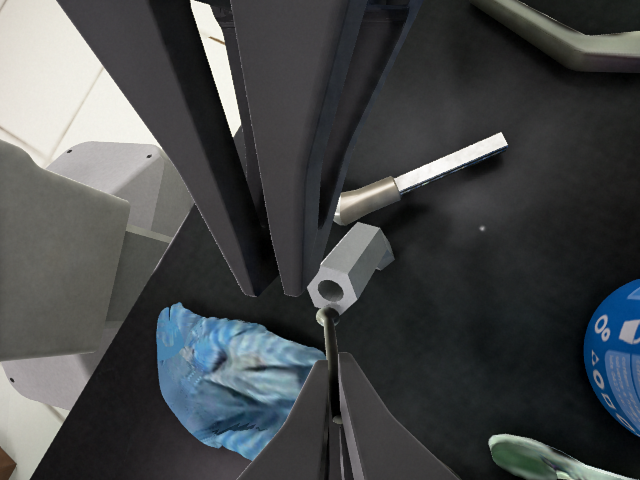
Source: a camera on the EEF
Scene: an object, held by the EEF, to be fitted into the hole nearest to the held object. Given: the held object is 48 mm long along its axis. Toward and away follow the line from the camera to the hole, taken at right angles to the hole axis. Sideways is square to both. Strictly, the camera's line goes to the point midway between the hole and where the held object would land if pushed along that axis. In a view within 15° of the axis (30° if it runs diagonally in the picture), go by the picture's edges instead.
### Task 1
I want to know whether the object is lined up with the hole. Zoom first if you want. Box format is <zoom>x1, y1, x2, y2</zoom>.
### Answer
<zoom>250, 240, 390, 380</zoom>
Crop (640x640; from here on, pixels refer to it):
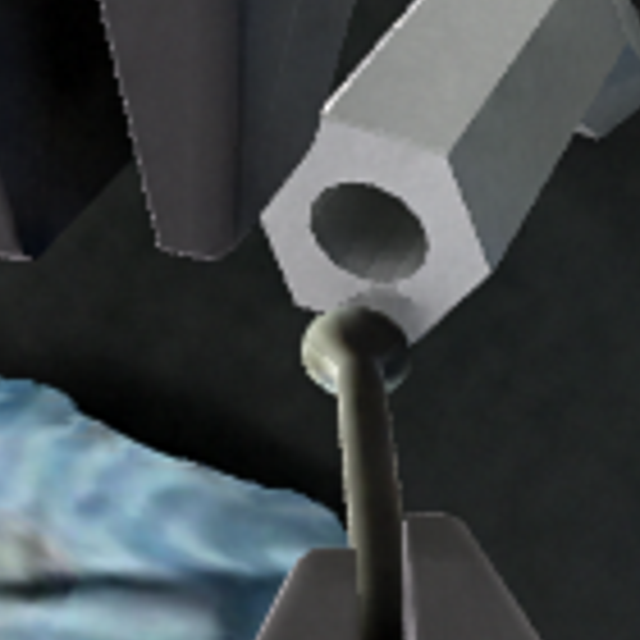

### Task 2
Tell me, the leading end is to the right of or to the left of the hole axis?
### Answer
Right

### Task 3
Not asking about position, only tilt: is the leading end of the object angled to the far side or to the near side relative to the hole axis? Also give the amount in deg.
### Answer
14 degrees to the far side

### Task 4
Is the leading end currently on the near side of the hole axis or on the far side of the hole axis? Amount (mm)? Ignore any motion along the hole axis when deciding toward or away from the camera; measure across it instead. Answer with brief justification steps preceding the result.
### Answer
Leading end at (357, 346), hole at (368, 232)
Gap along the axis ≈ 2.8 mm
Pushed straight in, it lands at (369, 326)
Its miss has a component of 75.9 px to the far side
Scale that way ≈ 10.81 px/mm
Offset = 75.9 / 10.81 = 7.0 mm
Answer: 7.0 mm to the far side

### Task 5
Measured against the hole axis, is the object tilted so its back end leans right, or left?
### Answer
Right

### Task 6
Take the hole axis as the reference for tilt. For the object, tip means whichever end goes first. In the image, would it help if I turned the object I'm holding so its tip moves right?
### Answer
Yes

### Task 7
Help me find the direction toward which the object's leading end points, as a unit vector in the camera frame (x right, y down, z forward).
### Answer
[0.00, -0.34, 0.94]

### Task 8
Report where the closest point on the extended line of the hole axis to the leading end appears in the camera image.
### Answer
(355, 250)

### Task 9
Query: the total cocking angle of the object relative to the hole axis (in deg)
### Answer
22
